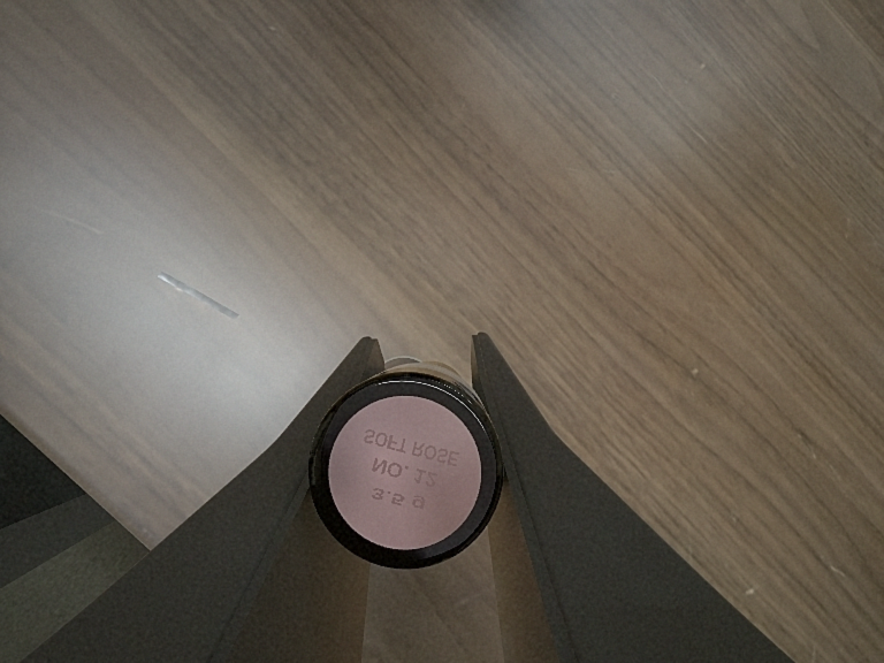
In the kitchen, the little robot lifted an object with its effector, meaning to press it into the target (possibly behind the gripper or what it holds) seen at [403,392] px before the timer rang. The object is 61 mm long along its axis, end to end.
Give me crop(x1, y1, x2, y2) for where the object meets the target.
crop(360, 190, 670, 500)
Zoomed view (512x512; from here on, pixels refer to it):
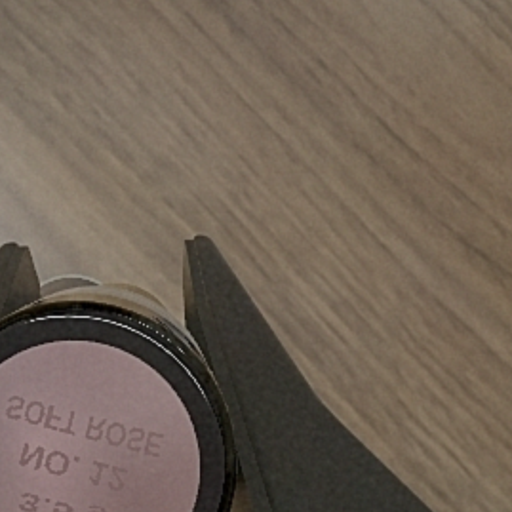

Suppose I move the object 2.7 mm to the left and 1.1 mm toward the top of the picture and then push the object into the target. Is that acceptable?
Not yet. Tilt the object's tail end 14 degrees to the right and 6 degrees toward the top of the picture, pivoting on its leading end. Then make that move, and push it straight in.
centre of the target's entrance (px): x=72, y=335
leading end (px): x=116, y=343
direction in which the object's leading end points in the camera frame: [0.02, 0.02, 1.00]

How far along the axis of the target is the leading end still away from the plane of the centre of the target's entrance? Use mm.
Hard to tell when looking along the axis: roughly 14 to 27 mm. A look from the side would help.
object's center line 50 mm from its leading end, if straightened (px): x=258, y=348
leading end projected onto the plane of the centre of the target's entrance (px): x=89, y=342
